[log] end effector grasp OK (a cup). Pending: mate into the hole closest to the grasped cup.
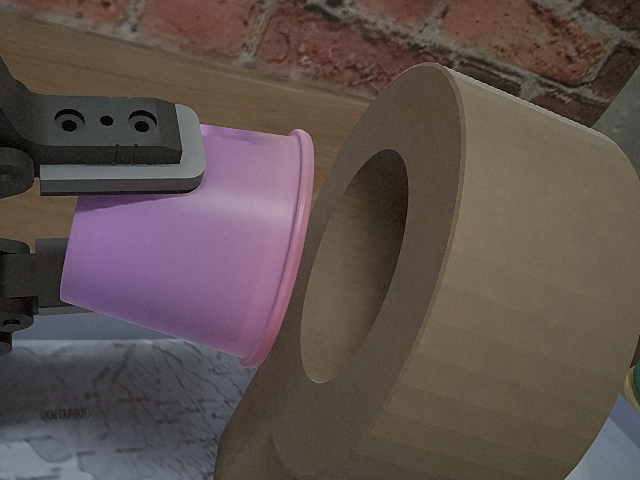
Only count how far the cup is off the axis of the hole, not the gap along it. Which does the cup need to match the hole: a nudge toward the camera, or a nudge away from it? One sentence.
It needs a nudge toward the camera.
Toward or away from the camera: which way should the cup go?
Toward the camera
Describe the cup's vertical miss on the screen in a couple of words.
Too far down
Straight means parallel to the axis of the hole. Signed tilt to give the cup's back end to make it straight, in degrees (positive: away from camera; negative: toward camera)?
-3°
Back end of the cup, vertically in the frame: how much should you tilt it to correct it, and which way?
5°, up
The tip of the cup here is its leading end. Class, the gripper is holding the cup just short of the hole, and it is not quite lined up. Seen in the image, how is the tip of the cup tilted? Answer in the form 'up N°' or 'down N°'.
up 5°
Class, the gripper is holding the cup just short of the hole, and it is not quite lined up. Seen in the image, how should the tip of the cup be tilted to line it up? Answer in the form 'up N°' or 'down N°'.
down 5°
